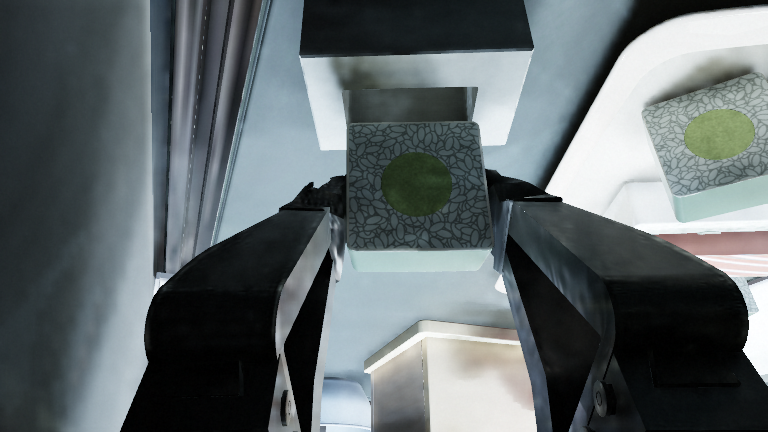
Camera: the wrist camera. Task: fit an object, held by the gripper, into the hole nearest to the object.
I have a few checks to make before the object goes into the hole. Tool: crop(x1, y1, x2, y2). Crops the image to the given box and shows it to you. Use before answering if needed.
crop(310, 10, 620, 320)
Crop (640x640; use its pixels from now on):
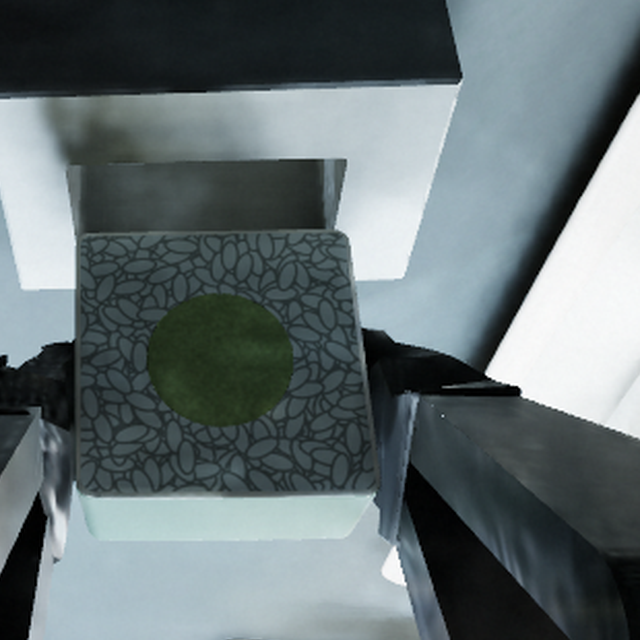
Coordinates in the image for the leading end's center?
[209, 265]
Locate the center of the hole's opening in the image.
[204, 216]
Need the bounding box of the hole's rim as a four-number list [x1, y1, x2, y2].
[64, 156, 348, 268]
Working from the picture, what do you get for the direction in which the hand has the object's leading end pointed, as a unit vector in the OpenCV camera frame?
[-0.01, -0.94, 0.34]
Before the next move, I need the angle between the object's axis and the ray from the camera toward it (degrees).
61
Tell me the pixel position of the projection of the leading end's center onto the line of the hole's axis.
[207, 258]
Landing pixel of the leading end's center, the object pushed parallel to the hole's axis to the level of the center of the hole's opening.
[207, 223]
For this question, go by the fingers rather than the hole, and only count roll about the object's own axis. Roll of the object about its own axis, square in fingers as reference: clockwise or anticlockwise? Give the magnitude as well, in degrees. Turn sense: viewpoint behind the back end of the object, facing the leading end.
0°
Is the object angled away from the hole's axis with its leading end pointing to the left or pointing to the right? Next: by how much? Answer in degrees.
1° right
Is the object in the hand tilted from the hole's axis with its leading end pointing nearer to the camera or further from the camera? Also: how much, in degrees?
9° nearer
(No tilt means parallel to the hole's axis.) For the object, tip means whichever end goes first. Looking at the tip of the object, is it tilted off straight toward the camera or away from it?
Toward
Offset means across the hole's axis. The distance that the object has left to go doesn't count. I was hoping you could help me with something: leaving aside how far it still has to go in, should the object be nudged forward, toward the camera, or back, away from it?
forward
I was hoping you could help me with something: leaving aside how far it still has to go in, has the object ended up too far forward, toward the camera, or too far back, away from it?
back
